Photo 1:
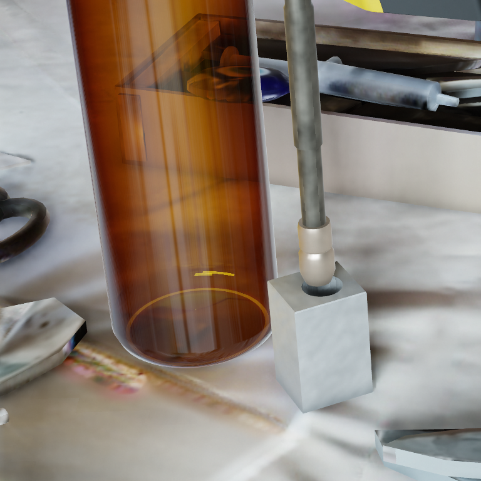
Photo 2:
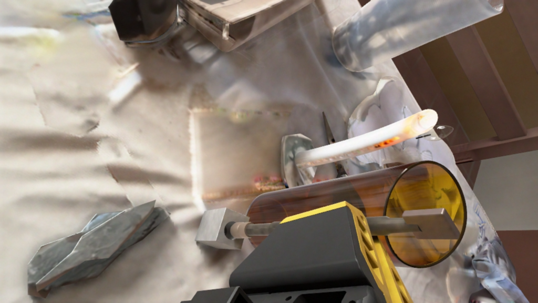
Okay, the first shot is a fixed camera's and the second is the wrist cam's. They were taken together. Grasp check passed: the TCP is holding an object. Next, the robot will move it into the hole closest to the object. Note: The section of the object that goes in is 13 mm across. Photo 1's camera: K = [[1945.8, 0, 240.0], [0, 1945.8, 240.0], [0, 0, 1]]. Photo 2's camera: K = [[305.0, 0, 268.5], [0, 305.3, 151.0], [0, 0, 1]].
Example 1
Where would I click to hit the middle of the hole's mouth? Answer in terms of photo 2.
(232, 230)
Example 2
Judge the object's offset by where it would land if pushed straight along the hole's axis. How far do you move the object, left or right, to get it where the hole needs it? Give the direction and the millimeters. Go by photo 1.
1.2 mm right
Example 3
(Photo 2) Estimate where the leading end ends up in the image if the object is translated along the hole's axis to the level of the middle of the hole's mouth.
(234, 230)
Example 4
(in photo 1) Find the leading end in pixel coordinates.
(318, 282)
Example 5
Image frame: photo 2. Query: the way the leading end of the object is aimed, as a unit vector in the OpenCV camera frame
[-0.58, 0.22, 0.78]
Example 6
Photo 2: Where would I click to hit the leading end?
(234, 230)
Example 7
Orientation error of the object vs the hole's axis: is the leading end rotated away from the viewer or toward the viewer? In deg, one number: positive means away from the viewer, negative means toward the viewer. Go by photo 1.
-0.2
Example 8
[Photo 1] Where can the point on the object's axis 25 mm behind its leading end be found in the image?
(314, 223)
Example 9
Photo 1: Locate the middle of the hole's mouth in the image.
(322, 285)
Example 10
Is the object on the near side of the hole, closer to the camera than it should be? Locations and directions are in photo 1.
No
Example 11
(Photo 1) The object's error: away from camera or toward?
Away from the camera.
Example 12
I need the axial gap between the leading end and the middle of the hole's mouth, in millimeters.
0.9
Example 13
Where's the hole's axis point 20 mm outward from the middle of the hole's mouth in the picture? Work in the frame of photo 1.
(318, 239)
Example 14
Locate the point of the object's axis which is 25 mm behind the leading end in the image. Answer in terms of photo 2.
(250, 229)
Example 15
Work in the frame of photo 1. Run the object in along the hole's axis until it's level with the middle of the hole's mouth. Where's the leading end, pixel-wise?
(318, 284)
